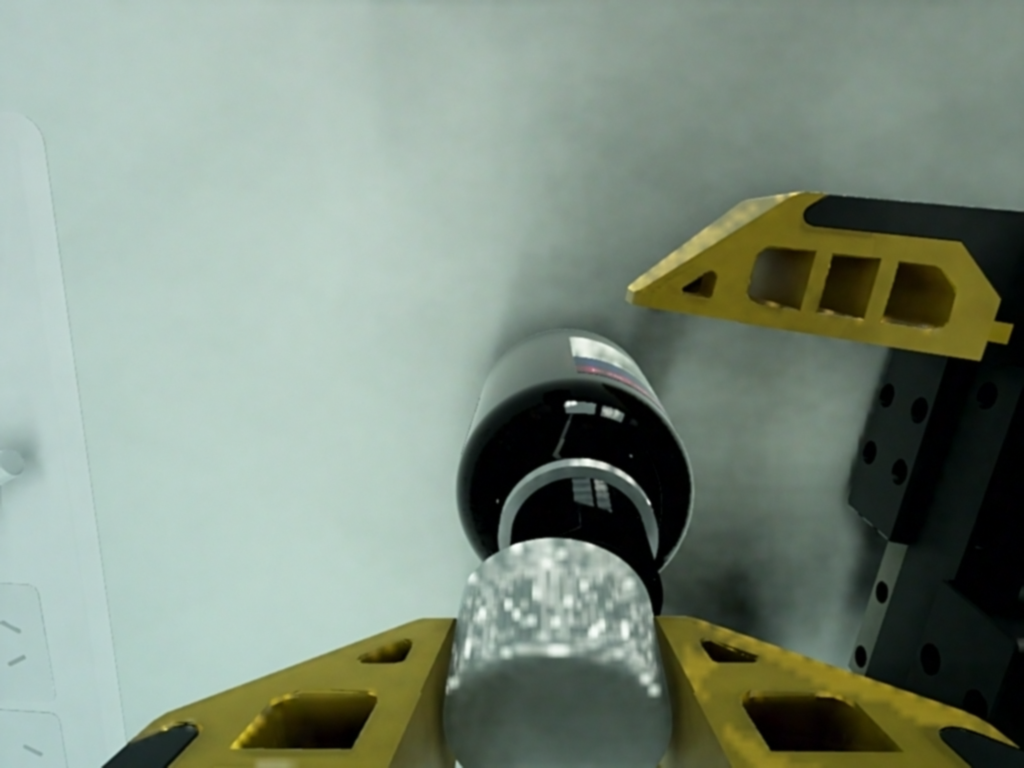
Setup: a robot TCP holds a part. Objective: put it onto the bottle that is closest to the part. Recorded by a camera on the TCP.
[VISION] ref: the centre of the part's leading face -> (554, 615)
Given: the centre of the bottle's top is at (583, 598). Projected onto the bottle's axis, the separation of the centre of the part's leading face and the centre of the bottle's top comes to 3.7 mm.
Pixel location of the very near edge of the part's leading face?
(548, 537)
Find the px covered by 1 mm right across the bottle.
6.8
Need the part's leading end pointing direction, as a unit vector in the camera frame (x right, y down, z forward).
[0.04, -0.41, 0.91]
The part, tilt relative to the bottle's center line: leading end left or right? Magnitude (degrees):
Right, 1°
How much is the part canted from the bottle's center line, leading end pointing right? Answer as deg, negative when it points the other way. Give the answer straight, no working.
+1
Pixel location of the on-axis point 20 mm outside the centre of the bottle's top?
(593, 692)
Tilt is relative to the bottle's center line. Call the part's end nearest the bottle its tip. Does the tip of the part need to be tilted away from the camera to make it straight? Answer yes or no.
yes
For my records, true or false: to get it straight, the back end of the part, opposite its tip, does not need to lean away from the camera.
True
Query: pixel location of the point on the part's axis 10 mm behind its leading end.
(555, 671)
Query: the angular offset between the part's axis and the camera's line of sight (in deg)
43°
